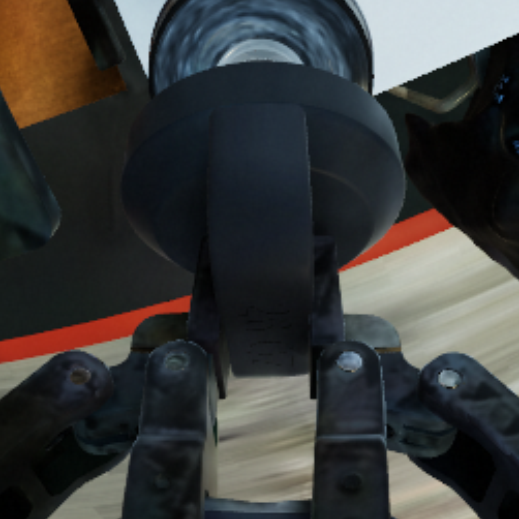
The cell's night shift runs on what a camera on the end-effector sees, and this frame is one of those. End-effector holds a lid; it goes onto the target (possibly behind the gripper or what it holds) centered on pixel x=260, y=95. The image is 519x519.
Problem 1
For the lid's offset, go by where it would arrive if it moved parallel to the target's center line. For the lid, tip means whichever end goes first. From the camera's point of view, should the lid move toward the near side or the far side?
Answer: Toward the near side.
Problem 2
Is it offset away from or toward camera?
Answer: Away
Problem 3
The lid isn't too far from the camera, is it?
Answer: Yes, it is.
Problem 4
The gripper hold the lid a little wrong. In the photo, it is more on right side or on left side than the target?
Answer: Right side
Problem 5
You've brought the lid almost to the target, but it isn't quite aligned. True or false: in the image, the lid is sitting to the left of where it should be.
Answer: False
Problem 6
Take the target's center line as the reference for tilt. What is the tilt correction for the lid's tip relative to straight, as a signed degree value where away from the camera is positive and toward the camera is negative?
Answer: +27°
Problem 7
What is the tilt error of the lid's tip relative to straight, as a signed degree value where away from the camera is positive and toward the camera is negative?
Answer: -27°
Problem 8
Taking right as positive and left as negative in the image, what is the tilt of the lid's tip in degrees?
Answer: -2°
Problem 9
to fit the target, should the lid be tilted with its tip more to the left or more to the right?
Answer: right
